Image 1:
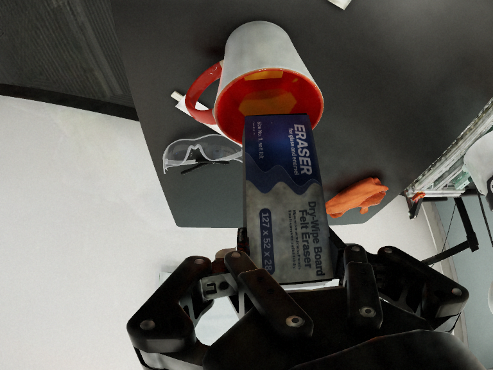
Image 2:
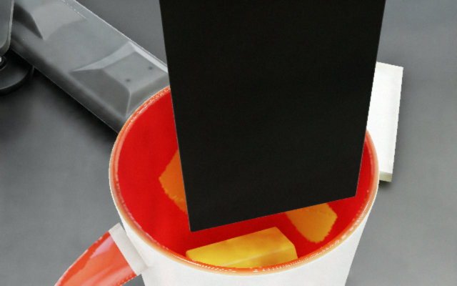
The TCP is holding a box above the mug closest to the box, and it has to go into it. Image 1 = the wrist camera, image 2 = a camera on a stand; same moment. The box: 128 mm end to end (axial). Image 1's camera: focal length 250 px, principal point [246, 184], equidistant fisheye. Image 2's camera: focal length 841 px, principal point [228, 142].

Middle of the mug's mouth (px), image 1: [269, 114]
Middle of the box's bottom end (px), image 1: [273, 125]
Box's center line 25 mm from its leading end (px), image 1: [277, 149]
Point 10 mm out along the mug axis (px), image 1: [271, 123]
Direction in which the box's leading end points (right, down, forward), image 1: [-0.05, -0.88, 0.48]
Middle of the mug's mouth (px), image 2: [243, 159]
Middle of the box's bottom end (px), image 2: [262, 180]
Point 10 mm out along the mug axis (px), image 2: [243, 139]
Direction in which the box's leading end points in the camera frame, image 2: [0.01, 0.63, 0.77]
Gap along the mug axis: 2 mm
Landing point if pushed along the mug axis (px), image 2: [262, 183]
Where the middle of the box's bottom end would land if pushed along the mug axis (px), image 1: [273, 123]

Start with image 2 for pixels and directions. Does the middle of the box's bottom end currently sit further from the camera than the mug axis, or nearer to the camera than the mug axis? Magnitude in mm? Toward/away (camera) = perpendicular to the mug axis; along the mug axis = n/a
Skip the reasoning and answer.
10 mm nearer

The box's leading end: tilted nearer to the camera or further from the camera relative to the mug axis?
Further

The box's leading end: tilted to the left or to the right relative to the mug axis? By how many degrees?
0.7° left

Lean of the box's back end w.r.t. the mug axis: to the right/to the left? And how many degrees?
0.7° right

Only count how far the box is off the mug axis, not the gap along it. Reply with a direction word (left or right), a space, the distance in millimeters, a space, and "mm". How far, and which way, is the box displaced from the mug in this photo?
right 6 mm

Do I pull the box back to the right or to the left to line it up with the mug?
left
